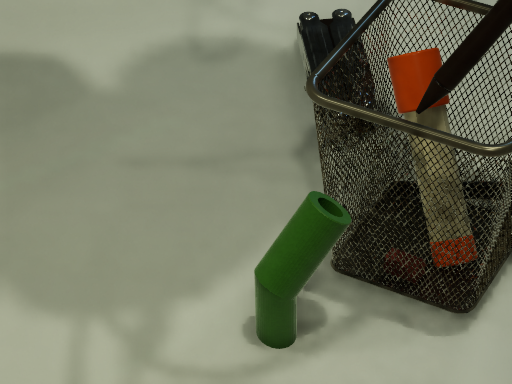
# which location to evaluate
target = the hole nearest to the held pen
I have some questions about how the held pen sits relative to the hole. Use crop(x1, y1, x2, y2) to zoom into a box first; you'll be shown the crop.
crop(220, 10, 500, 290)
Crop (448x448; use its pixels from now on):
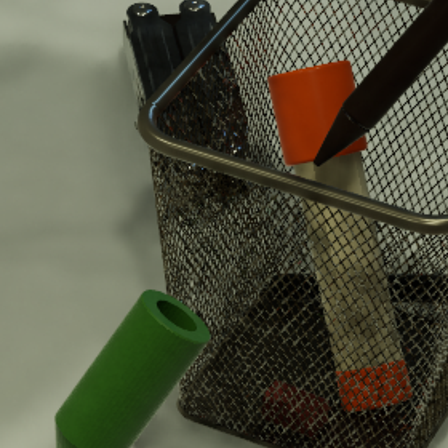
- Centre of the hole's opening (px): (176, 315)
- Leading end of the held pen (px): (315, 164)
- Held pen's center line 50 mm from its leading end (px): (440, 20)
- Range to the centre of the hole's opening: 76.4 cm
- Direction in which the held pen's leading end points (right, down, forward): [-0.62, 0.73, 0.31]
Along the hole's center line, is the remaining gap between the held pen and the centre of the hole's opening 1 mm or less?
No
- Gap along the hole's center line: 56 mm
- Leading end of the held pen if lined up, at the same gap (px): (294, 153)
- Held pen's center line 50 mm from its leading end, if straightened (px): (426, 12)
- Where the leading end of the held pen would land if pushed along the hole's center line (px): (197, 326)
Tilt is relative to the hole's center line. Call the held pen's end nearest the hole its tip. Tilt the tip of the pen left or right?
Right
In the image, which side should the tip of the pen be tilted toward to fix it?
Right
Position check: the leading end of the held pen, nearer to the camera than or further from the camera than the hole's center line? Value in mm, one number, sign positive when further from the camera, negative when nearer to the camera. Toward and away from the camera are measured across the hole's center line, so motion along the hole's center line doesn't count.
3
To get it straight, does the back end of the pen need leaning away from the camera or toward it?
Toward the camera
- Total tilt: 6°
